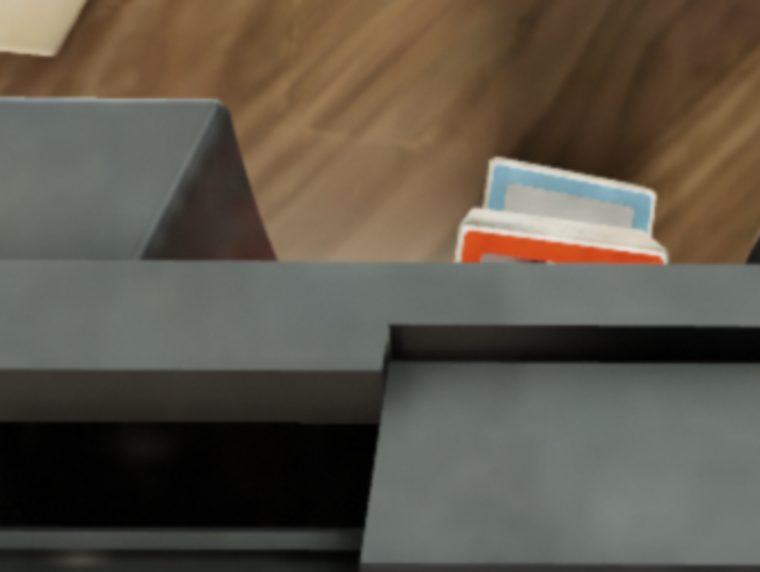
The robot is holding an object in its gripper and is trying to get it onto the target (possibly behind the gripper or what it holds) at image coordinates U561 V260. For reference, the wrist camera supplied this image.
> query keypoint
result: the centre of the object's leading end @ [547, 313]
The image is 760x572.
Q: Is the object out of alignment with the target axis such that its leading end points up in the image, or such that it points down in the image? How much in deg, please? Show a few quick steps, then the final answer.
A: Leading end at [547, 313]
10 mm back along its center line: [548, 327]
If it were straight, that would be at [547, 326]
The difference has a component of 1.6 px down in the image
At about 6.96 px/mm, that's 1.6 / 6.96 = 0.2 mm
Its rear end leans asin(0.2 / 10) = 1° that way, so its leading end points up in the image
So: up, 1 degree
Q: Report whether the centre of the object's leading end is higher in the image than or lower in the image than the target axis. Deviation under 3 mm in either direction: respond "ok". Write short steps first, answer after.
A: Leading end at [547, 313], target at [561, 260]
Gap along the axis ≈ 7.0 mm
Pushed straight on, it lands at [547, 305]
Its miss has a component of 44.6 px down in the image
Scale that way ≈ 6.21 px/mm
Offset = 44.6 / 6.21 = 7.2 mm
So: lower
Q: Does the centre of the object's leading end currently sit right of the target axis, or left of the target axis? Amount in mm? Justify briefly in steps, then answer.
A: Leading end at [547, 313], target at [561, 260]
Gap along the axis ≈ 7.0 mm
Pushed straight on, it lands at [547, 305]
Its miss has a component of 14.7 px left
Scale that way ≈ 5.85 px/mm
Offset = 14.7 / 5.85 = 2.5 mm
So: left, 2.5 mm
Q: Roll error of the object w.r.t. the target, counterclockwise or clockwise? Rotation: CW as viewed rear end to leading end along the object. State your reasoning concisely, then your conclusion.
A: Across its leading end, its midline runs from [457, 301] to [637, 324]
Matched to the target, that would run from [458, 296] to [636, 329]
So it's rolled about 3° counterclockwise
So: counterclockwise
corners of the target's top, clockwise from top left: [494, 163], [657, 193], [632, 362], [464, 330]
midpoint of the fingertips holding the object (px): [539, 286]
